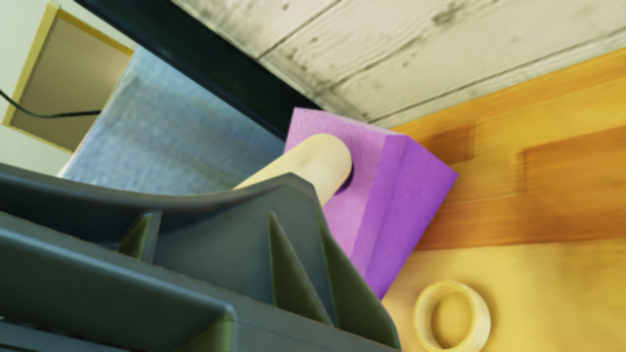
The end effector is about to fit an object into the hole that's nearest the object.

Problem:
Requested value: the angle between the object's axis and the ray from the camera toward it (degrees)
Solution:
26°
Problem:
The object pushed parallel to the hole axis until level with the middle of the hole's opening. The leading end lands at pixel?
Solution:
[332, 159]
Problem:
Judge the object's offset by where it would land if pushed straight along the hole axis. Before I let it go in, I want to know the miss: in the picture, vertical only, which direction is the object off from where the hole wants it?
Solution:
Up
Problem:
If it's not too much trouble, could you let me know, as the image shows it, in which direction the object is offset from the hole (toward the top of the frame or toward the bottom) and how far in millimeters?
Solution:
Toward the top of the frame, 4 mm
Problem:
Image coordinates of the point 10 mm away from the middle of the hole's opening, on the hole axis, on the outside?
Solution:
[319, 169]
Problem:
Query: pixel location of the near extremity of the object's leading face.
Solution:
[351, 156]
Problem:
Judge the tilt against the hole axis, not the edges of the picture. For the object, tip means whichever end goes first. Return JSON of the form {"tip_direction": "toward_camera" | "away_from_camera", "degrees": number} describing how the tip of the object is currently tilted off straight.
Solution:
{"tip_direction": "away_from_camera", "degrees": 4}
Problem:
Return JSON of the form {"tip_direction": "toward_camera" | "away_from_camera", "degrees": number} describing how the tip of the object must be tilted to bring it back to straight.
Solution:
{"tip_direction": "toward_camera", "degrees": 4}
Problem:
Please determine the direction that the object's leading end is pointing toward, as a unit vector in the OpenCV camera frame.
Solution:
[0.35, -0.32, 0.88]
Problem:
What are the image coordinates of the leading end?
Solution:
[324, 160]
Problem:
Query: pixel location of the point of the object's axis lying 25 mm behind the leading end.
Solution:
[307, 176]
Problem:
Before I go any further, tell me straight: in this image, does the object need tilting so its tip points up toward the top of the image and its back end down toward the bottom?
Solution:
No
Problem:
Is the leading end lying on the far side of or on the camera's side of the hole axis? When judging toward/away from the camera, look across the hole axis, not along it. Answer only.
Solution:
Camera's side
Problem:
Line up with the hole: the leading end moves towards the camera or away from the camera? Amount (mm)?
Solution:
Away, 3 mm
